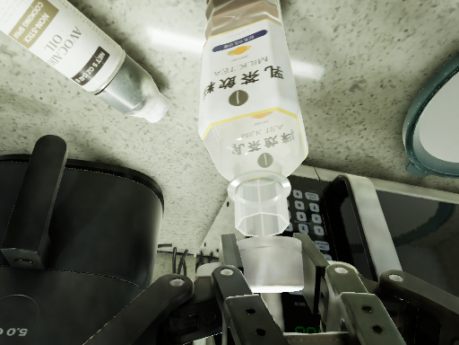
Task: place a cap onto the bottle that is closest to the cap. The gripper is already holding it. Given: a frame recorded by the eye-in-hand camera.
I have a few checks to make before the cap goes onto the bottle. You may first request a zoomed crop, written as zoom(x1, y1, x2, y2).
zoom(200, 190, 320, 310)
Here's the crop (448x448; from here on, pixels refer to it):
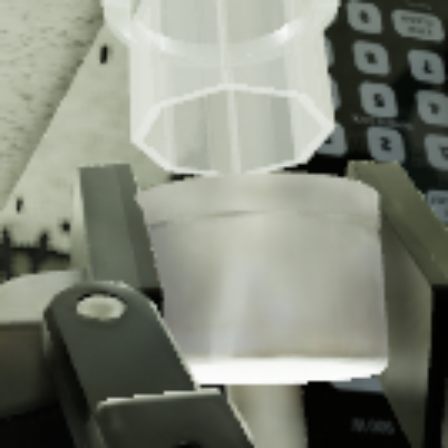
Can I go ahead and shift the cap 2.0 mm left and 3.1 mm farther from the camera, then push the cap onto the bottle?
No. That move goes the wrong way. Tilt the cap's rear end 15° closer to the camera, pivoting on its leading end. Shift the cap 2.0 mm left and 3.1 mm closer to the camera. Then push it straight on.
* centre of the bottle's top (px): (232, 134)
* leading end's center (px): (252, 195)
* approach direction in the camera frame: [-0.01, -0.79, 0.61]
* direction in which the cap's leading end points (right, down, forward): [-0.01, -0.93, 0.38]
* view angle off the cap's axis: 80°
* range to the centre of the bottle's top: 16.4 cm
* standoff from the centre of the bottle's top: 7.3 mm
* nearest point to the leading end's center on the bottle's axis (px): (236, 185)
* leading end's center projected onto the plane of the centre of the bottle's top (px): (248, 144)
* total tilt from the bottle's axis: 15°
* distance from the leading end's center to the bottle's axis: 3.7 mm
